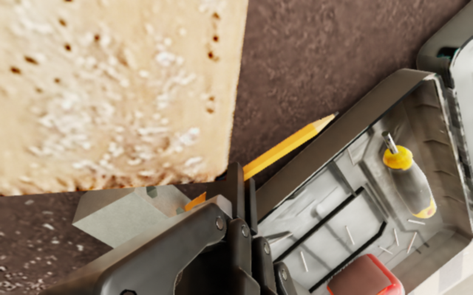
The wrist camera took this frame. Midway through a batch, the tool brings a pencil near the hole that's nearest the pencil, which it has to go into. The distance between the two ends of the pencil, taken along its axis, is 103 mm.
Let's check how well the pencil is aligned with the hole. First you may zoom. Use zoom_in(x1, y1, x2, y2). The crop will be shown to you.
zoom_in(130, 160, 230, 260)
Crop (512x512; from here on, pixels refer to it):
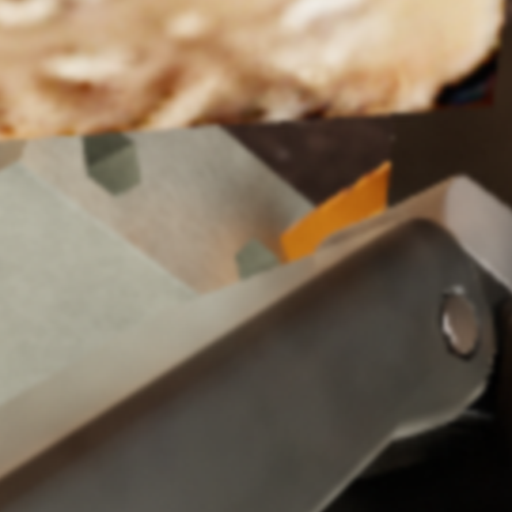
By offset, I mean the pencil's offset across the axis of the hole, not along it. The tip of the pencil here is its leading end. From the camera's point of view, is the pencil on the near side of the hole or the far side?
The far side.
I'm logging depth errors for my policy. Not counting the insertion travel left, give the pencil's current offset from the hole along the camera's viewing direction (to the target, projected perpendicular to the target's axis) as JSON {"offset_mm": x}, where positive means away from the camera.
{"offset_mm": 5.9}
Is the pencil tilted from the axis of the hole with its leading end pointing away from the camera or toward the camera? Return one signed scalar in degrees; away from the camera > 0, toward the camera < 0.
-8
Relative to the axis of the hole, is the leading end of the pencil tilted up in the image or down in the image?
down
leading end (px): (301, 254)
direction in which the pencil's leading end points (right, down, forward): [-0.82, 0.55, 0.17]
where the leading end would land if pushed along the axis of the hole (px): (287, 260)
